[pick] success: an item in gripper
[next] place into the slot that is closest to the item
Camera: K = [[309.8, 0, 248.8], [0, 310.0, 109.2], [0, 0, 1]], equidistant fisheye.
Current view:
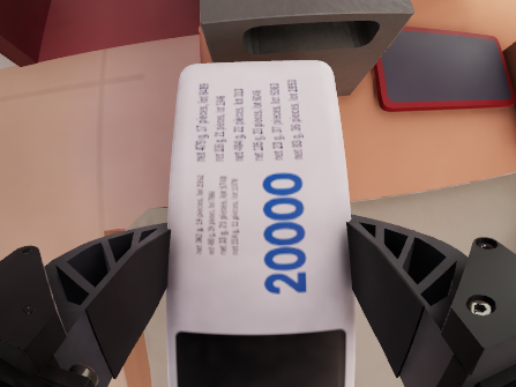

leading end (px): (256, 71)
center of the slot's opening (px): (312, 37)
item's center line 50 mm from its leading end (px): (258, 179)
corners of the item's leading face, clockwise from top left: (186, 61), (325, 57), (318, 80), (194, 84)
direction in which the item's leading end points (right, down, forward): [-0.01, -0.90, 0.43]
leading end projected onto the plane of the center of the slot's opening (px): (252, 38)
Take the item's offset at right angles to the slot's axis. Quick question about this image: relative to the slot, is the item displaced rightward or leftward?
It's displaced leftward.
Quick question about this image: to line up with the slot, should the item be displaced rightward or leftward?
It should be displaced rightward.
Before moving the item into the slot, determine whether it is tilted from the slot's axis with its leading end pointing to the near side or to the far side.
far side
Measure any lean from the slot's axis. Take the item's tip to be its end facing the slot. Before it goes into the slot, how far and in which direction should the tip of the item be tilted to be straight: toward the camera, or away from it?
9° toward the camera
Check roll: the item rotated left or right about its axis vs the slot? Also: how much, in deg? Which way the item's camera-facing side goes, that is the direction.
0°
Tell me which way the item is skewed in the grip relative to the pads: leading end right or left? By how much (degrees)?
0°
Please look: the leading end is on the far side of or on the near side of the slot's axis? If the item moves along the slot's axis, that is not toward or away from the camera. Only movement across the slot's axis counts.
near side
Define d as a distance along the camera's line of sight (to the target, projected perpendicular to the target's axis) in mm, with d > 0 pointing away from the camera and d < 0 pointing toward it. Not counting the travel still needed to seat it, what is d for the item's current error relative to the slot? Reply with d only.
-8
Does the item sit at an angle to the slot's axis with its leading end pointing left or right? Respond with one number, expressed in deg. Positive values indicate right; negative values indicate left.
3
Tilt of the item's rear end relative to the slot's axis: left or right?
left
